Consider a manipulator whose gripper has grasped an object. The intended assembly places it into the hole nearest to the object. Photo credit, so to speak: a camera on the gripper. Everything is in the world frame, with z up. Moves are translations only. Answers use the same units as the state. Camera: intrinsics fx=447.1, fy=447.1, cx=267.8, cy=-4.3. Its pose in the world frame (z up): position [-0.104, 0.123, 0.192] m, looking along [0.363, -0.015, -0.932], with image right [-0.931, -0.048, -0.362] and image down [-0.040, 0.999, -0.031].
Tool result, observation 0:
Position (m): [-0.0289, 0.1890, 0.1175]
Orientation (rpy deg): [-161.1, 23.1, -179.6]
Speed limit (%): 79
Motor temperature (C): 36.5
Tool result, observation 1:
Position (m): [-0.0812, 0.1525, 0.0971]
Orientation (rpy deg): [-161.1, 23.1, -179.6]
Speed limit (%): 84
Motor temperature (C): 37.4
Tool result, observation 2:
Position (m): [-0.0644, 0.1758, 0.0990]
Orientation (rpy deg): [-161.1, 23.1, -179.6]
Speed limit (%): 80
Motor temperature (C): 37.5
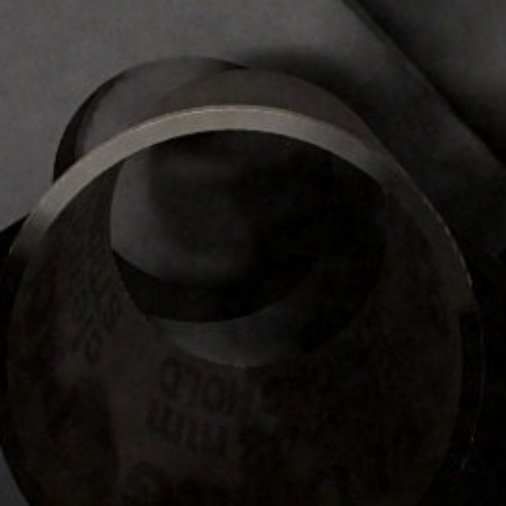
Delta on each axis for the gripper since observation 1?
[0.0168, 0.0233, 0.0019]
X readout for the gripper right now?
-0.0644 m
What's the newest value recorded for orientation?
[-161.1, 23.1, -179.6]
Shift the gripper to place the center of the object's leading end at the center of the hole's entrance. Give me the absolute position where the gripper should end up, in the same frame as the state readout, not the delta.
[-0.0448, 0.1733, 0.0956]
